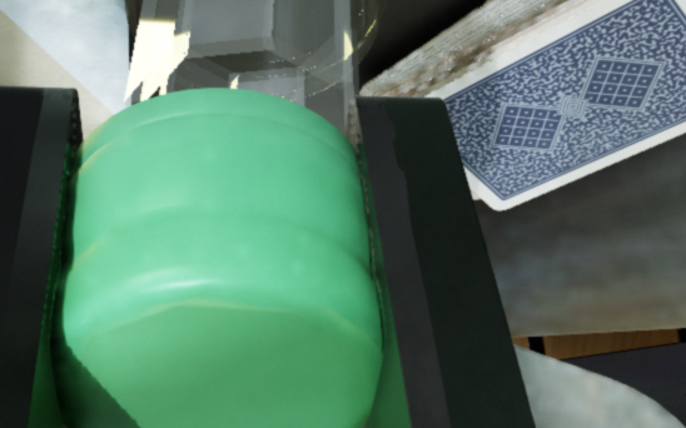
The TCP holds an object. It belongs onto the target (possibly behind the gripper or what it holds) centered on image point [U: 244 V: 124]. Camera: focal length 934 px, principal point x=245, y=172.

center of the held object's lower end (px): x=216, y=199
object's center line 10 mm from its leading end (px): x=217, y=296
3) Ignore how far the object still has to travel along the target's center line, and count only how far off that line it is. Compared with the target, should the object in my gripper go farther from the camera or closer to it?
It should go closer to the camera.
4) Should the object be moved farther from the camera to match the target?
No
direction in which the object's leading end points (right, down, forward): [-0.03, -0.72, 0.69]
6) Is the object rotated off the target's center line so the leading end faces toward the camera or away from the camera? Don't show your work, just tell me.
away
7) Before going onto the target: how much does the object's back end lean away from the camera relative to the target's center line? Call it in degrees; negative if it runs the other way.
-4.4
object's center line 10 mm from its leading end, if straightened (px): x=207, y=301
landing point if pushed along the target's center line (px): x=220, y=150
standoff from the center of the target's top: 5.4 mm
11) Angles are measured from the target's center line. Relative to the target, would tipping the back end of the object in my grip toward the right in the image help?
No
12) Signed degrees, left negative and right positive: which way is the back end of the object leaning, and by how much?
+4.0°
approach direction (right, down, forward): [0.05, -0.77, 0.64]
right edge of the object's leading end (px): x=365, y=202
